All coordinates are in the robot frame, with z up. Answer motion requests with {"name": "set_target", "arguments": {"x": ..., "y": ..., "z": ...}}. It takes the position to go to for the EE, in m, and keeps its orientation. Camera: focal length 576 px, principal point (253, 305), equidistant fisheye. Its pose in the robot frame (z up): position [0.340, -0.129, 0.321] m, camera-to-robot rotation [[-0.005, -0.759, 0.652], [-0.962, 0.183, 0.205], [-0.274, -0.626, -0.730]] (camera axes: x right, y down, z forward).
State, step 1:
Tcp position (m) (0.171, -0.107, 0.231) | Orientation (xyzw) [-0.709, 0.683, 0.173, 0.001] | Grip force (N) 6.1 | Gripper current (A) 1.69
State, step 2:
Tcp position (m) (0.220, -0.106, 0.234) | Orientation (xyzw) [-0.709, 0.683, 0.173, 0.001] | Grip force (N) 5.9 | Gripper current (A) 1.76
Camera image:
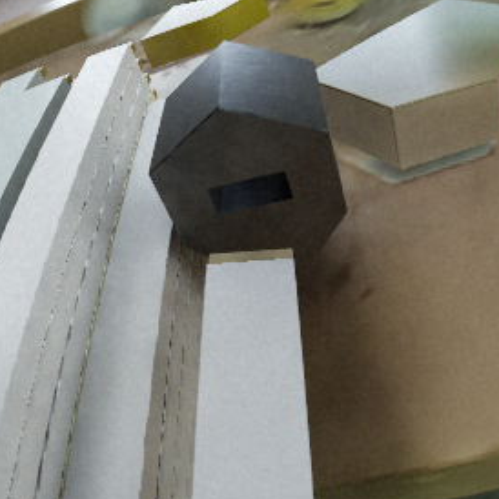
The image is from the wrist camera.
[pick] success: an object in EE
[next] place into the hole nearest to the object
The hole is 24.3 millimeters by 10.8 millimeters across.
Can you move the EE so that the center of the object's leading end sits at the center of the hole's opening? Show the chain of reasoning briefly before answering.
Now at (0.220, -0.106, 0.234)
Move by (0.028, 0.000, 0.000)
x: 0.220 + 0.028 = 0.248
y: -0.106 + 0.000 = -0.106
z: 0.234 + 0.000 = 0.234
=> {"name": "set_target", "arguments": {"x": 0.248, "y": -0.106, "z": 0.234}}
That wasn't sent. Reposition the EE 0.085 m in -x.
{"name": "set_target", "arguments": {"x": 0.135, "y": -0.106, "z": 0.234}}
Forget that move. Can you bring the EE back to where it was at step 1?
{"name": "set_target", "arguments": {"x": 0.171, "y": -0.107, "z": 0.231}}
